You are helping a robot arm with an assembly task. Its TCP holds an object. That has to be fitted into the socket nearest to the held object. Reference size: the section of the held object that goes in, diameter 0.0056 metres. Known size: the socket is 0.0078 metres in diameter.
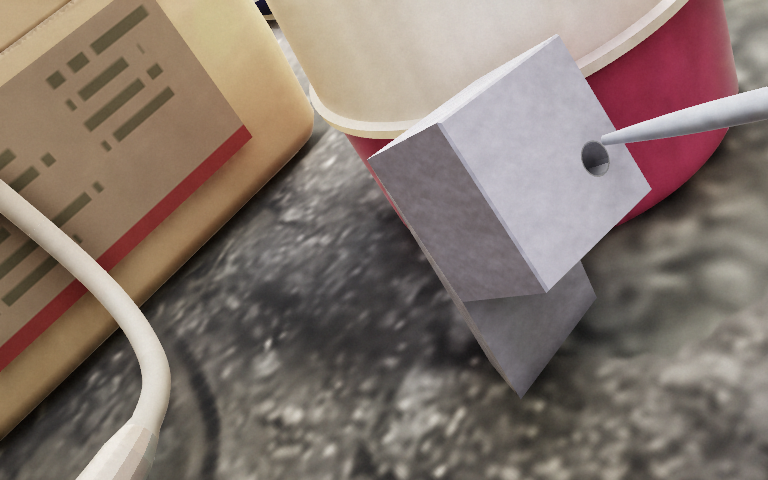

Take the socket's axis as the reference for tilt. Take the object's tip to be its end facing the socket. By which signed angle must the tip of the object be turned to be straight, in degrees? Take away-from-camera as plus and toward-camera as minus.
+5.0°
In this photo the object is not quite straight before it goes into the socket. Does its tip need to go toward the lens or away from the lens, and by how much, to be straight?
Away from the lens, 5.0°
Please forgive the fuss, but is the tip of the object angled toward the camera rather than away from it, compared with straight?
Yes
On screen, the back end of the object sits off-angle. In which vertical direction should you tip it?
Up
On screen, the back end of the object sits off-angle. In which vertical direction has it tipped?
Down
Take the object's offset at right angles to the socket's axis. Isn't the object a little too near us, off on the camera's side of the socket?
No
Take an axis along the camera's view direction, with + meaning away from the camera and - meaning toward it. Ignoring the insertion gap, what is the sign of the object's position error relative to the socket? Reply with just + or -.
+
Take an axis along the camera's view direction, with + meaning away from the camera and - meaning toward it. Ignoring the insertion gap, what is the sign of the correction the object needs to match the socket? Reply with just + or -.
-
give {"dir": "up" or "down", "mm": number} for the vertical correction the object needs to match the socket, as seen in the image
{"dir": "down", "mm": 3.2}
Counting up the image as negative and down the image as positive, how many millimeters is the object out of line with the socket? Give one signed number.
-3.2 mm
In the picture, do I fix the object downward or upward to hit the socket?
Fix it downward in the picture.
